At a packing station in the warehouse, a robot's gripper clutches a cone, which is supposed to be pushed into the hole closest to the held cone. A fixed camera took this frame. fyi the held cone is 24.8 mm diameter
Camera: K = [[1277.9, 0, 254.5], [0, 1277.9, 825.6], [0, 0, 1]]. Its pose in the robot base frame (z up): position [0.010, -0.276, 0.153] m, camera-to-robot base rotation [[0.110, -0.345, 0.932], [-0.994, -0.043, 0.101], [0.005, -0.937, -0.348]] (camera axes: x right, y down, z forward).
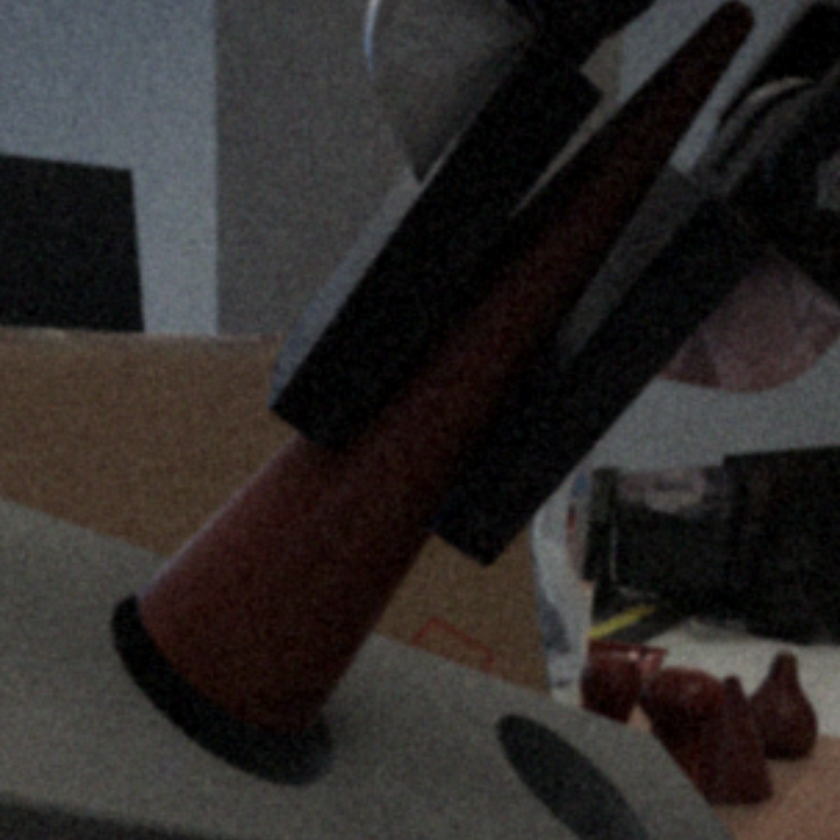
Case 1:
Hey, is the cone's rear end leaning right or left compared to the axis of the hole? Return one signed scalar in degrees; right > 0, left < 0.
0

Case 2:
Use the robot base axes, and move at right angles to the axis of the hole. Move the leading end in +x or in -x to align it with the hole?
-x

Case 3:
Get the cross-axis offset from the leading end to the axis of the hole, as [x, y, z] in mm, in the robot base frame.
[-5.0, -0.9, -1.7]

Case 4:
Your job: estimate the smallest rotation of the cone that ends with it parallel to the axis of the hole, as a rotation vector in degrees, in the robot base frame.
[0, 1, 1]

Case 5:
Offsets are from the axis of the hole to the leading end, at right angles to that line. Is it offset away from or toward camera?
Away

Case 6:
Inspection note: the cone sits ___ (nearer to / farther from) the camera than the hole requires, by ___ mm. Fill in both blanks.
Farther from, 5 mm
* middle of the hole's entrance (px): (226, 686)
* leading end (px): (230, 654)
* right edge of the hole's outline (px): (330, 770)
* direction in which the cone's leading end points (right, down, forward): [-0.58, 0.65, 0.50]
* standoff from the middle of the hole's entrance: 1 mm
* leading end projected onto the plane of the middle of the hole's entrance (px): (224, 661)
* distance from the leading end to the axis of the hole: 5 mm
